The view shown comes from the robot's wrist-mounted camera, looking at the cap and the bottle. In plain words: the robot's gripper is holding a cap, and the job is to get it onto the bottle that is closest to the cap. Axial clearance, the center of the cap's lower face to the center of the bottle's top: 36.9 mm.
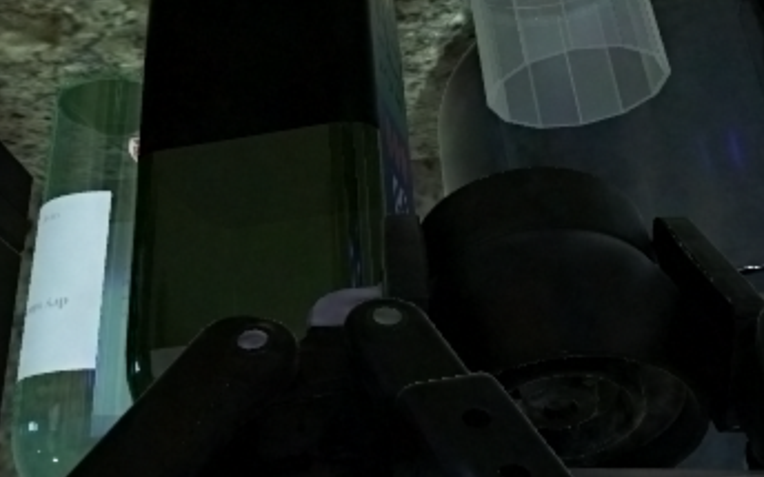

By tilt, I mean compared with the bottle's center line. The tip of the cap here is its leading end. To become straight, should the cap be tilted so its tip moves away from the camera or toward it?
It should be tilted so its tip moves toward the camera.
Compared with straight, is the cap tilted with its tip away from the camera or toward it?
It's tilted with its tip away from the camera.
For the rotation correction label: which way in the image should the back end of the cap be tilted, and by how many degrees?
Left, 3°
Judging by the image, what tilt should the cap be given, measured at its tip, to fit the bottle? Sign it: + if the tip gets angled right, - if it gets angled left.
3°
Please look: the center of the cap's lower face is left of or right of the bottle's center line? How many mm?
17.2 mm left
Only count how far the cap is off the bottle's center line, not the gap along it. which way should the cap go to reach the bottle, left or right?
right
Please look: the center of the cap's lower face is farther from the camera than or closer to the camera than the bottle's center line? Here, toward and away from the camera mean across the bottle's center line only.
closer
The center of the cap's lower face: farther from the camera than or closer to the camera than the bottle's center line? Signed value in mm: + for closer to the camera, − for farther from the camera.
7.9
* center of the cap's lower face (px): x=526, y=249
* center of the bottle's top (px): x=577, y=89
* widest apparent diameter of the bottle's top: 182 px
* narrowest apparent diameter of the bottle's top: 76 px
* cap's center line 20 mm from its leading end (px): x=544, y=335
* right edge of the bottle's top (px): x=670, y=72
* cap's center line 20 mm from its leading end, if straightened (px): x=544, y=352
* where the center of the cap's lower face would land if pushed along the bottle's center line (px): x=498, y=88
